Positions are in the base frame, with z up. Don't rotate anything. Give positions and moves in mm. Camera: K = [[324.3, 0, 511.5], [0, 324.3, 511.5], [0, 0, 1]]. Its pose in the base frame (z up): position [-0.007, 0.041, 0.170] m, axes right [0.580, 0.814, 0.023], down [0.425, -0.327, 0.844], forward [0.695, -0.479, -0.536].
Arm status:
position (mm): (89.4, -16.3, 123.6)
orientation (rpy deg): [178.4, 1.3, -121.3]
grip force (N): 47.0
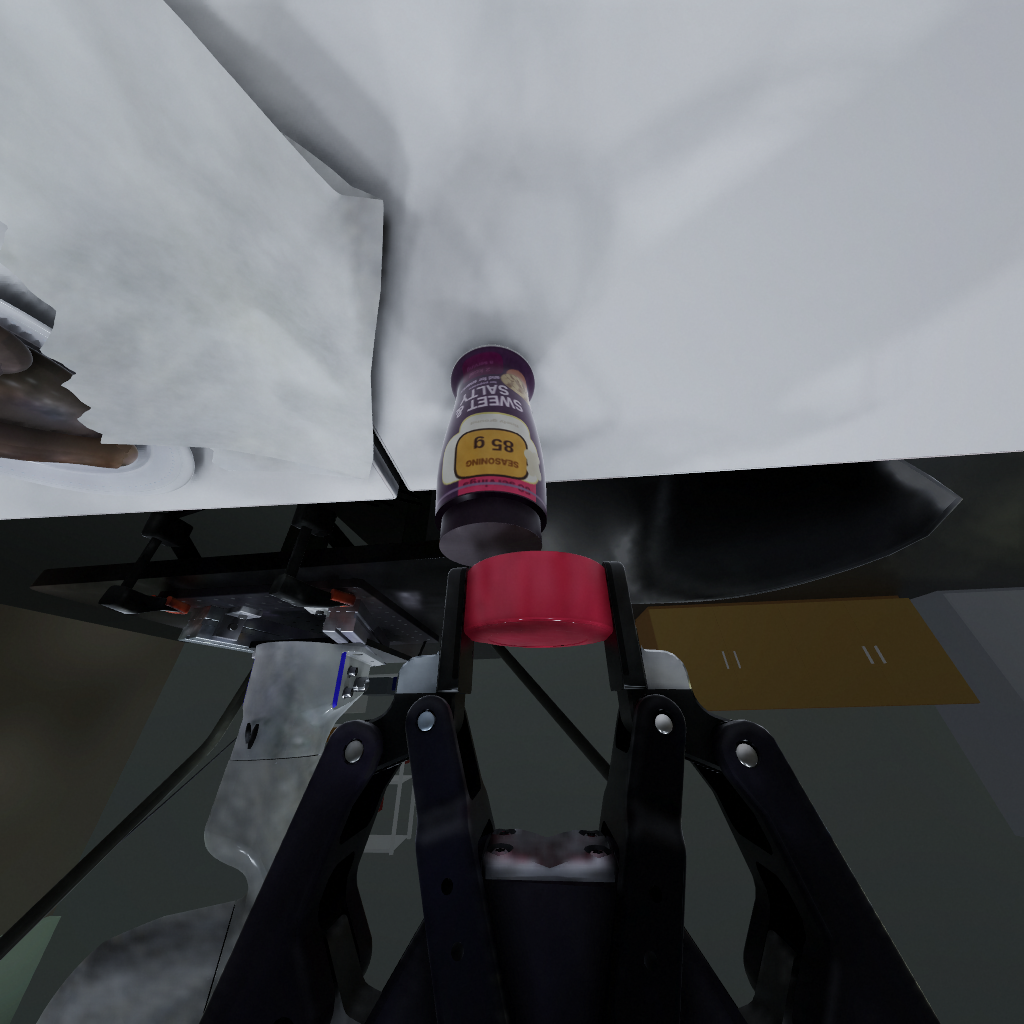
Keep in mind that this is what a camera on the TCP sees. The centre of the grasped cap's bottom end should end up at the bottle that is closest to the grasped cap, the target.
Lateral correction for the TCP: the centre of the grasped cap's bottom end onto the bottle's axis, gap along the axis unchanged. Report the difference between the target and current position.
(-2.6, -18.8, 0.0)
